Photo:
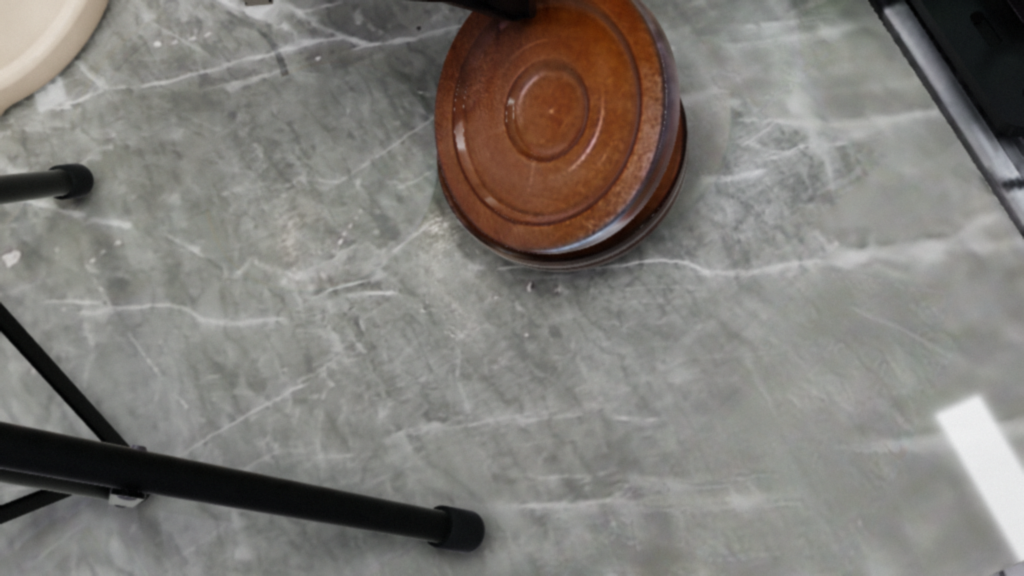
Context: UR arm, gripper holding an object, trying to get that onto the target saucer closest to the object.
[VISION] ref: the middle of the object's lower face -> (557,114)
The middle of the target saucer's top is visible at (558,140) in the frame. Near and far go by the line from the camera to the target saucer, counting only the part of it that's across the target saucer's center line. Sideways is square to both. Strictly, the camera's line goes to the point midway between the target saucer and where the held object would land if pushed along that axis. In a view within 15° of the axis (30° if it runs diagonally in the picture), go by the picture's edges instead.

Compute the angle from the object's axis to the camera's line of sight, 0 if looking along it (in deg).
35
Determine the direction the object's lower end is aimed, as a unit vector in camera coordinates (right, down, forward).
[0.60, -0.03, 0.80]
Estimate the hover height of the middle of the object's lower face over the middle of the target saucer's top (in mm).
41.2
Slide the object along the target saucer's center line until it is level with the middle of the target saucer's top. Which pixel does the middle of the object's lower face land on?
(575,155)
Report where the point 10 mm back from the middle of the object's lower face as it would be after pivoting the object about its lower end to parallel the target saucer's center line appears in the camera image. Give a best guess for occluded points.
(552,103)
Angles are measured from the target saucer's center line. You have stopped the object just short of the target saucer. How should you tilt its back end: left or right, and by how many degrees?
Right, 28°
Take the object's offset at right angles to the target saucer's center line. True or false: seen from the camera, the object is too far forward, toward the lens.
True
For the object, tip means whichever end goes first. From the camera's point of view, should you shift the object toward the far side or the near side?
The far side
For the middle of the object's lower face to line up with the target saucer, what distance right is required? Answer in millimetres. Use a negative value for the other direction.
-4.4
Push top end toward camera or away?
away
